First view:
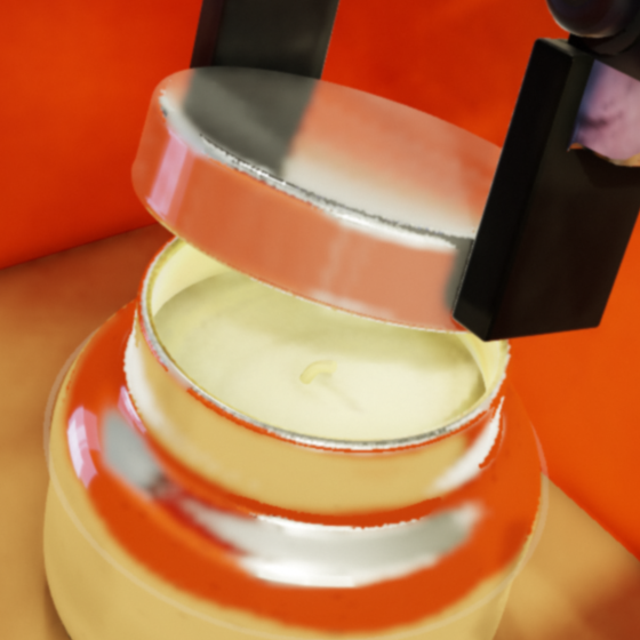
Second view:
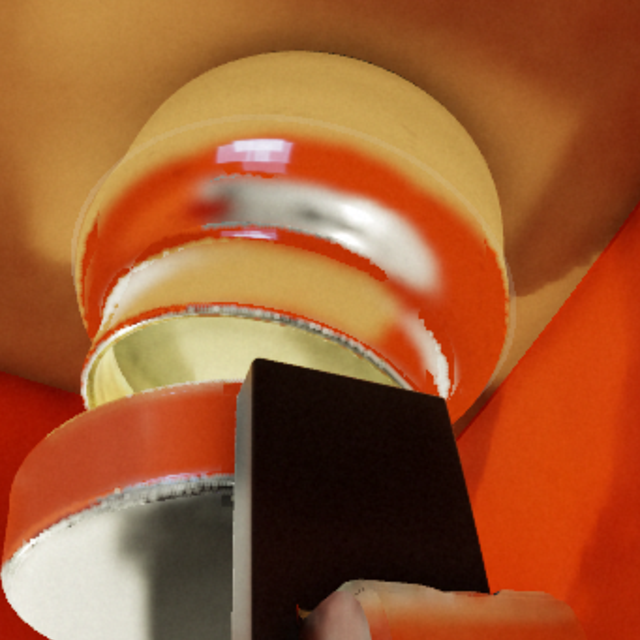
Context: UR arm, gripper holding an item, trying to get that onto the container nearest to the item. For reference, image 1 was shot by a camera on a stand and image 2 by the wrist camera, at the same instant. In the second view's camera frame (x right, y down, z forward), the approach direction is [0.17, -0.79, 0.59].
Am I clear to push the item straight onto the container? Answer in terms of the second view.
Not yet. Tilt the item's back end 15.4° to the left and 5.8° away from the viewer, pivoting on its leading end. Then push it straight on.
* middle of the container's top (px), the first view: (328, 311)
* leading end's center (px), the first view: (341, 229)
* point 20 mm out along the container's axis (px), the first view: (352, 205)
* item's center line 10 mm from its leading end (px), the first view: (362, 167)
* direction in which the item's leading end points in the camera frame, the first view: [-0.29, 0.87, 0.39]
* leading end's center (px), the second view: (230, 523)
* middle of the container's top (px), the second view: (253, 441)
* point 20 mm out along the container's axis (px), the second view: (224, 555)
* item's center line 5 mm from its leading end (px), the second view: (232, 553)
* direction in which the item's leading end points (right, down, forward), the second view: [-0.11, -0.76, 0.64]
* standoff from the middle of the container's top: 15 mm
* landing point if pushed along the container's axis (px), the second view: (252, 438)
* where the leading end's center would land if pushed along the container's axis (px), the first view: (324, 309)
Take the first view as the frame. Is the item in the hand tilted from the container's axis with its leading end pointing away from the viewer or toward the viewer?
toward
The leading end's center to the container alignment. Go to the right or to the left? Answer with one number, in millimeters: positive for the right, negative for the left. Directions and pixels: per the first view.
1
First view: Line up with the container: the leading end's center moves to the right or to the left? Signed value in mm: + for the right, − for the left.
1
